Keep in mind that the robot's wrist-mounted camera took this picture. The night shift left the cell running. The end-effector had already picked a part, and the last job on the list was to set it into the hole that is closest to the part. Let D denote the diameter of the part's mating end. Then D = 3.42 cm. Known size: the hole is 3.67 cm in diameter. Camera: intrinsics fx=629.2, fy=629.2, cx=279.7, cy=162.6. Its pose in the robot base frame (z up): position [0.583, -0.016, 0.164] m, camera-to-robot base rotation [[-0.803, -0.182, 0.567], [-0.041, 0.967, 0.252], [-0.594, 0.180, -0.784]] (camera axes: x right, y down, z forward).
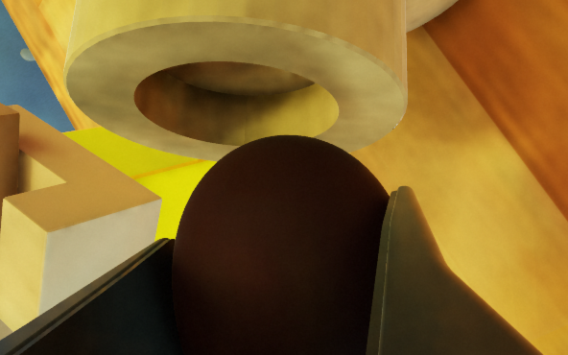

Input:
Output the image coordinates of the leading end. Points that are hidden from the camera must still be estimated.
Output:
[273, 137]
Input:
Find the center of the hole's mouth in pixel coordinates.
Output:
[237, 110]
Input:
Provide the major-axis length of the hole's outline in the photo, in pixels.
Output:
205
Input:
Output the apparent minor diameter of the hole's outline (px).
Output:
83
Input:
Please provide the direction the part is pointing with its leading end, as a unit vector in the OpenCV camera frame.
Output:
[-0.14, -0.98, 0.11]
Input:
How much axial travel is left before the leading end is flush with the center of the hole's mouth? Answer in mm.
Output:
7 mm
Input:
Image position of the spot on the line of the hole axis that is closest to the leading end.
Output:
[234, 146]
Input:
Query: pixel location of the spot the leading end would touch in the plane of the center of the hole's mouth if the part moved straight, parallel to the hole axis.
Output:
[275, 99]
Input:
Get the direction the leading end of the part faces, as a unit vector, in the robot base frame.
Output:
[0.35, -0.92, -0.18]
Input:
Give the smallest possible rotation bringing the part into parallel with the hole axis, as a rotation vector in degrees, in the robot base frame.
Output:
[16, 6, 0]
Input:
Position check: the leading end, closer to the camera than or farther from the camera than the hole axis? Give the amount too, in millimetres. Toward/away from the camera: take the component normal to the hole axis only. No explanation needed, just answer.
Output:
6 mm closer
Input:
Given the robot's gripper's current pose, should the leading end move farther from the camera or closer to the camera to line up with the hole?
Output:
Farther
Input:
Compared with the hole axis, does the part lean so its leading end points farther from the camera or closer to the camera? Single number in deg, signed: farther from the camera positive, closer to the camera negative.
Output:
-12
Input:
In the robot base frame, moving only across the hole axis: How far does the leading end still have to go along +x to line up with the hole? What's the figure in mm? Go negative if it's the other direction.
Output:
8
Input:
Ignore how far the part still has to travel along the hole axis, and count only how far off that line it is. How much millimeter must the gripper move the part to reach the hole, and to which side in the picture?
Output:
7 mm to the left
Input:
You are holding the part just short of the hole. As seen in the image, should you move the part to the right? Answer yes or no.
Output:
No
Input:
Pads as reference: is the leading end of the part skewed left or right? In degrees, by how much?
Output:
3° right
